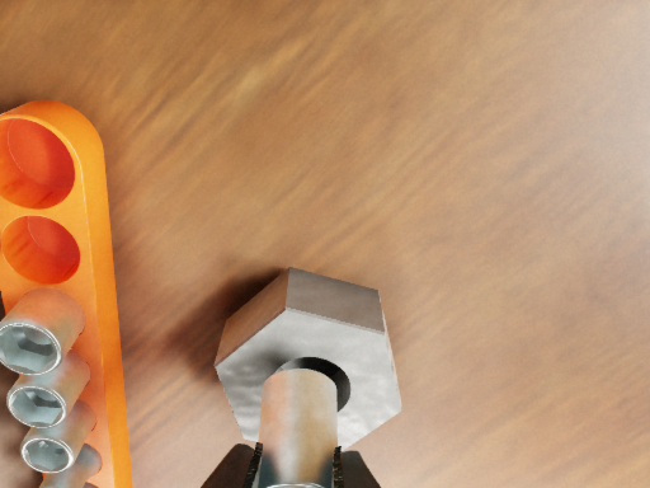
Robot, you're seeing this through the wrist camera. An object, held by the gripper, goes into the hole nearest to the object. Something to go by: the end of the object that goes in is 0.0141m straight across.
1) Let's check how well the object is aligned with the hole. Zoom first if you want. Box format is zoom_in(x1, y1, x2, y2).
zoom_in(140, 198, 430, 488)
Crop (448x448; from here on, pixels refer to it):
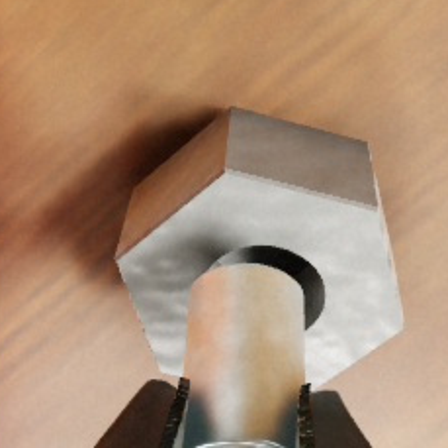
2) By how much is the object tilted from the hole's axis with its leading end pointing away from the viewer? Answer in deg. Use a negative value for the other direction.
-18.0
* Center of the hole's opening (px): (263,296)
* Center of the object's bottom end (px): (246,292)
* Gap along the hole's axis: 5 mm
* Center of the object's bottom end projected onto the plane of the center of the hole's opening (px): (248,267)
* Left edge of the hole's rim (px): (199,293)
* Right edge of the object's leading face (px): (303,294)
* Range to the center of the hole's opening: 11.7 cm
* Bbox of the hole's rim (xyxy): [200, 245, 325, 343]
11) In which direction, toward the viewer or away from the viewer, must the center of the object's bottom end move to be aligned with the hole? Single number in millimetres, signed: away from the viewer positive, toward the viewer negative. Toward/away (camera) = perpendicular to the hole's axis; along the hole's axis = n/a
5
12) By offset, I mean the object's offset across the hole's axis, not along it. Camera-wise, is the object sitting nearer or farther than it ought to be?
nearer
